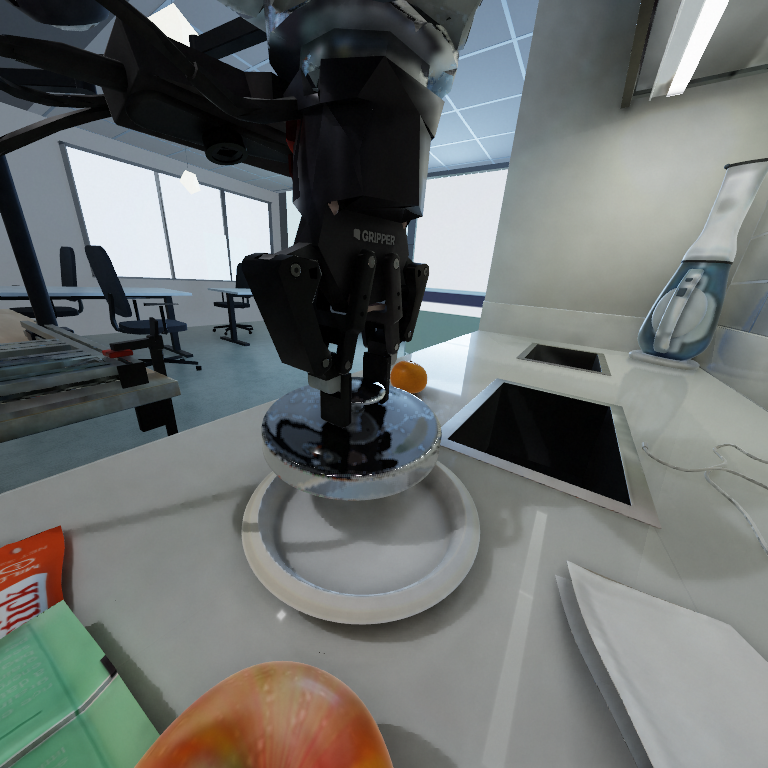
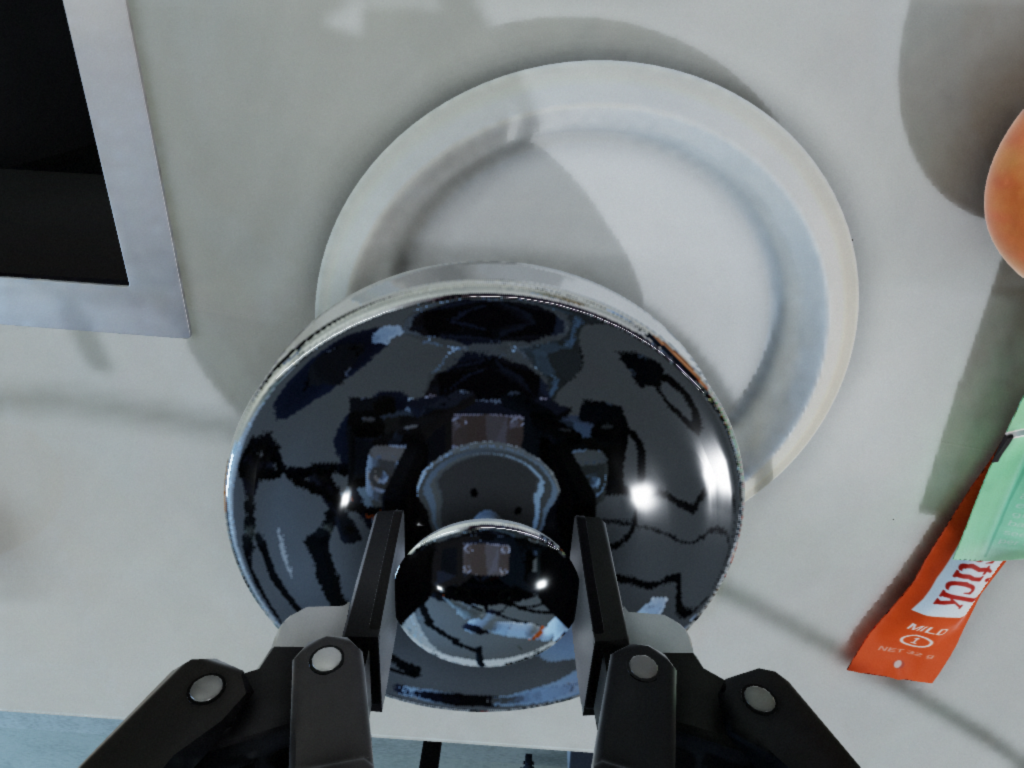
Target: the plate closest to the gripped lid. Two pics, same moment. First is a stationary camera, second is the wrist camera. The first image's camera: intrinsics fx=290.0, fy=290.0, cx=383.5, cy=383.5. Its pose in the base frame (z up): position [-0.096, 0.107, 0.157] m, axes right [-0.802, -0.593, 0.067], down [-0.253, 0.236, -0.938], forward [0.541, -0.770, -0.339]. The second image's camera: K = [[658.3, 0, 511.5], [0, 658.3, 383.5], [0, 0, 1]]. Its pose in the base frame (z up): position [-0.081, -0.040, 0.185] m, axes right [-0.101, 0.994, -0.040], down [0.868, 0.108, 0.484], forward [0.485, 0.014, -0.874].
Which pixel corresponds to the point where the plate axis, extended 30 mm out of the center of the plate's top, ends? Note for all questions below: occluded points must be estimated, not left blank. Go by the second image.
[582, 412]

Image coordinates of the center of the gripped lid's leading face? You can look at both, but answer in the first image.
[353, 434]

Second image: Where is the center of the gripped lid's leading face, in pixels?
[487, 494]

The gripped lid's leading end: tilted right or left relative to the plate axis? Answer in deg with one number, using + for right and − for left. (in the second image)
-4

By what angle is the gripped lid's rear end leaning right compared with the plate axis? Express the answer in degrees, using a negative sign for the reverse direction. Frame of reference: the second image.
4

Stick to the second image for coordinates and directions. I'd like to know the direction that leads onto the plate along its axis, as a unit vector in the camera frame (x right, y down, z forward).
[0.04, -0.48, 0.87]

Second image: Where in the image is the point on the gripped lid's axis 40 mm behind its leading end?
[486, 600]

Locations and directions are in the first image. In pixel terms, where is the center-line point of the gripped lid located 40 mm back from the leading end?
[356, 388]

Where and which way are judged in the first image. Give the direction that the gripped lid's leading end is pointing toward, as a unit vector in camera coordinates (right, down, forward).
[-0.09, 0.90, 0.42]

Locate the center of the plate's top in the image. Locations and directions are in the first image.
[366, 495]

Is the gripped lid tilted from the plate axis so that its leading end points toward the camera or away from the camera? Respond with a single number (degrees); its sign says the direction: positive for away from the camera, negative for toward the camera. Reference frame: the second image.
4

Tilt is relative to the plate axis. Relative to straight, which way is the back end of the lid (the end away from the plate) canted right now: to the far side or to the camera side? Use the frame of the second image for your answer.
Camera side

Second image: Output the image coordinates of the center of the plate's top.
[577, 357]

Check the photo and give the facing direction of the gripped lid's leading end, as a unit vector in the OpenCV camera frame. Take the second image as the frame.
[-0.03, -0.42, 0.91]

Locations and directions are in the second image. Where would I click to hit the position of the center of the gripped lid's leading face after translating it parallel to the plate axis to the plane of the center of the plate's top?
[493, 440]

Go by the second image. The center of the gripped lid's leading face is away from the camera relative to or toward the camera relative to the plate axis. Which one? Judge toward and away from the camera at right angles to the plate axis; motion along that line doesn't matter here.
away

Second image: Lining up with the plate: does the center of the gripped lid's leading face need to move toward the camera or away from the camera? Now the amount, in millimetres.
toward, 29.2 mm

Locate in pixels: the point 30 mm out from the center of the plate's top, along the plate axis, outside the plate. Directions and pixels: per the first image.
[368, 458]

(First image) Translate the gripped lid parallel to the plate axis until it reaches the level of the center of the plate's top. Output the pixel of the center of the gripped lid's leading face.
[352, 463]
